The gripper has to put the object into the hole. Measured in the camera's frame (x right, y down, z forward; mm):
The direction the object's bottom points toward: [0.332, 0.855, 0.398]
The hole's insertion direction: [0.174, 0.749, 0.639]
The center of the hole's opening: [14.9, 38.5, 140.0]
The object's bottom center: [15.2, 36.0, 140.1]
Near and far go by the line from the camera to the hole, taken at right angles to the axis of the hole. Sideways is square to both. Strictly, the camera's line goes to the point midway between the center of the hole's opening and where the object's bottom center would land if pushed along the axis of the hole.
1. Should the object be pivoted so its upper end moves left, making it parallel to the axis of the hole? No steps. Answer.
no
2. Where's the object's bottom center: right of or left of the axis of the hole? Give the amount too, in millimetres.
1 mm right
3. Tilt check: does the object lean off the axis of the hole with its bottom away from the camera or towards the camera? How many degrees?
15° towards
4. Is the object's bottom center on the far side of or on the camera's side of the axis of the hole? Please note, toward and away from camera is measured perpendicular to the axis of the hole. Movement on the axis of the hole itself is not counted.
far side
